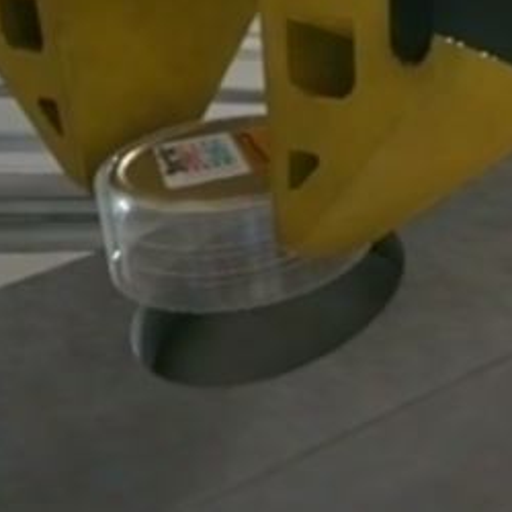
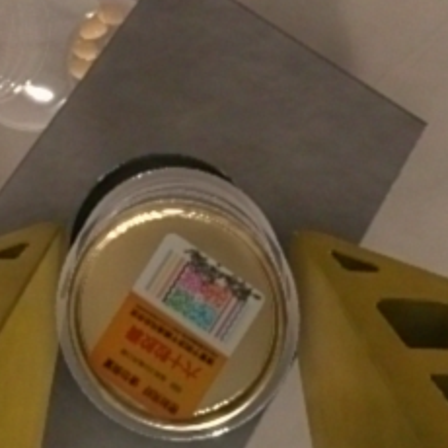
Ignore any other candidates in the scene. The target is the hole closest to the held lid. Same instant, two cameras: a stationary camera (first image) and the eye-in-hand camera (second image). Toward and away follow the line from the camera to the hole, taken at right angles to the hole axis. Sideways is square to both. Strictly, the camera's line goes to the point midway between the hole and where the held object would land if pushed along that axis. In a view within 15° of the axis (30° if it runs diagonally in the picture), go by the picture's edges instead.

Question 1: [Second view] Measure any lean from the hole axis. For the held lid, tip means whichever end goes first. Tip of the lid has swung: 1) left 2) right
2

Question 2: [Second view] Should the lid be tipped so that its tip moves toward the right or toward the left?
Its tip should move toward the left.

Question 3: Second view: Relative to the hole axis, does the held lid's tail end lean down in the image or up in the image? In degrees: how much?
10° down
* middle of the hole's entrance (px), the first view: (271, 284)
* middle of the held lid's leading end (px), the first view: (248, 243)
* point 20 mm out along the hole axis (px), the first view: (234, 177)
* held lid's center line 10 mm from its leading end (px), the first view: (239, 184)
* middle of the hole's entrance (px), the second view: (165, 262)
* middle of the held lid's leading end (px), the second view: (177, 273)
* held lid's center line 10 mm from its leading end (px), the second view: (176, 299)
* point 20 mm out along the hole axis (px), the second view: (164, 290)
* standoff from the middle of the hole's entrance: 7.4 mm
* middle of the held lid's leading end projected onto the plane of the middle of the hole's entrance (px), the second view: (177, 264)
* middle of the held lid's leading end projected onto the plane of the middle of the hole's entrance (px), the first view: (261, 280)

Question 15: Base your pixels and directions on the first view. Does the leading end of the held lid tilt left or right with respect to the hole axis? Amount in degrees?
10° left

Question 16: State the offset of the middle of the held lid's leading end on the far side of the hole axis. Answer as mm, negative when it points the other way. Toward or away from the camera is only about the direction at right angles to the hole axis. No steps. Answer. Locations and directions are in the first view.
+2.1

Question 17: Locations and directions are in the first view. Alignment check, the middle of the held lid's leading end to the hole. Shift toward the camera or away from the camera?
toward
